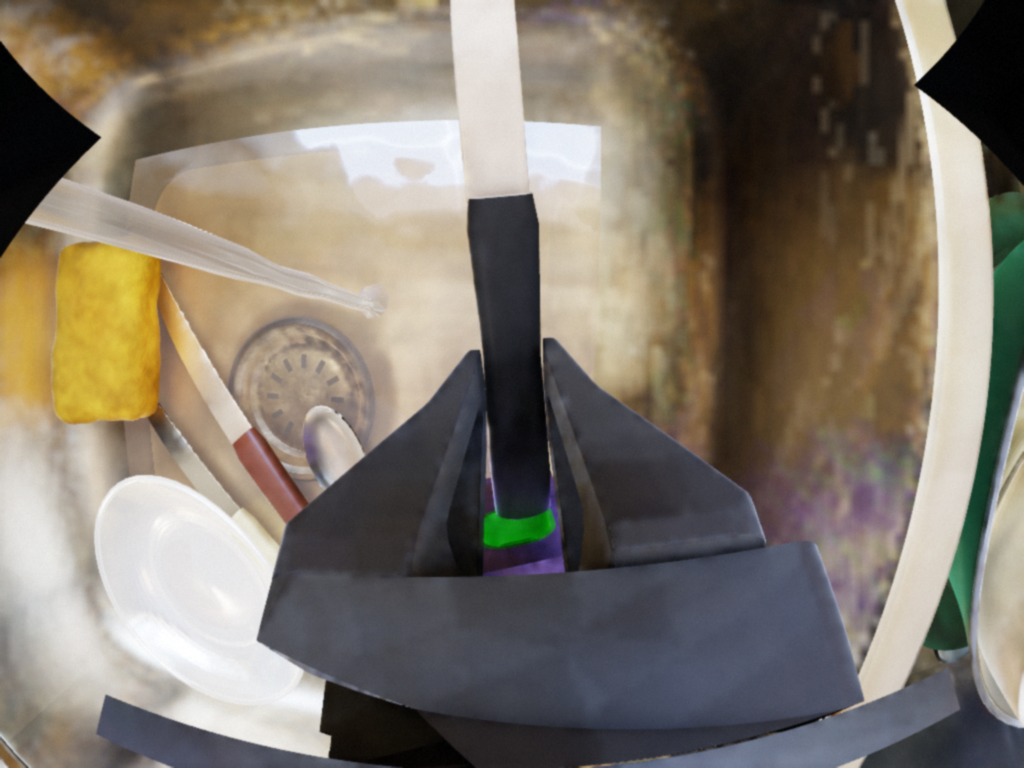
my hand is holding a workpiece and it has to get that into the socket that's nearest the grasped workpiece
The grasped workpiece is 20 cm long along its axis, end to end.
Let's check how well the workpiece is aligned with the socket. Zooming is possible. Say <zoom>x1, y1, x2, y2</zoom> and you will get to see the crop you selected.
<zoom>400, 330, 690, 620</zoom>
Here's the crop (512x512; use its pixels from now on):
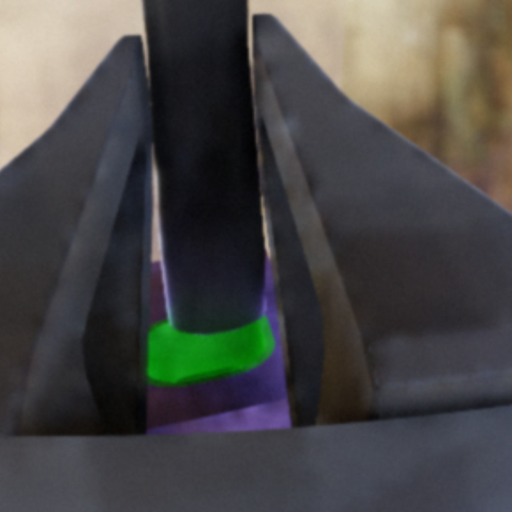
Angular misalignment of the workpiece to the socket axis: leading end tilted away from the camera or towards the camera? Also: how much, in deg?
2° away
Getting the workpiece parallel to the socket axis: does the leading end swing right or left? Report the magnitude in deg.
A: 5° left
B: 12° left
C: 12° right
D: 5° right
D
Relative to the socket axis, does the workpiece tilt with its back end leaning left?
No
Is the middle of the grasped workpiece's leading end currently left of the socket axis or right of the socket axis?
Right
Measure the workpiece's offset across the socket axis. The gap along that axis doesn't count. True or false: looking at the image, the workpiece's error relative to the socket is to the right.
True
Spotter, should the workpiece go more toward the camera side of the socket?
Yes
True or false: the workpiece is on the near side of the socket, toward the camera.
False
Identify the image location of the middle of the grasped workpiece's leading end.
(217, 322)
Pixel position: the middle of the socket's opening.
(202, 345)
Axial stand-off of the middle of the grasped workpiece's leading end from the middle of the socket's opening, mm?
1.8 mm
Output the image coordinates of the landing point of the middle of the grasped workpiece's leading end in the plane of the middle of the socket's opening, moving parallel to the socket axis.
(218, 329)
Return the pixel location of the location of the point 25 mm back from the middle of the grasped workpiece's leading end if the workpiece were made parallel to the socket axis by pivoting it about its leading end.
(195, 211)
